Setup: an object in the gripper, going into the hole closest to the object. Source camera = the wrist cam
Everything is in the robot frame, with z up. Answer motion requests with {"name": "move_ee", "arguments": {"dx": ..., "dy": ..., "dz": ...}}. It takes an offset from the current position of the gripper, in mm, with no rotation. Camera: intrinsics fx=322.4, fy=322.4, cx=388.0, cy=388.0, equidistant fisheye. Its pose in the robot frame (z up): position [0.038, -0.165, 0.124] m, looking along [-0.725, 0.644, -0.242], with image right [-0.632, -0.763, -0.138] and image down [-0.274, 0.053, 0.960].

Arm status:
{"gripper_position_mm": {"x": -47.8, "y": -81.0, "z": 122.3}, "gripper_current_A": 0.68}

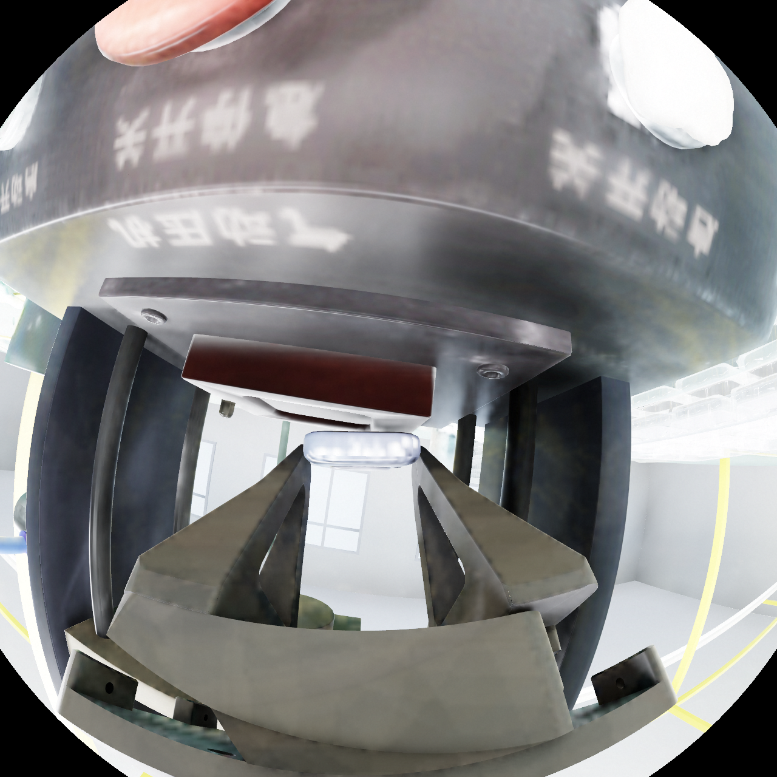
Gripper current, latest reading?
0.68 A
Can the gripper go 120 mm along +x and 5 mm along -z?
{"name": "move_ee", "arguments": {"dx": 120.0, "dy": 0.0, "dz": -5.0}}
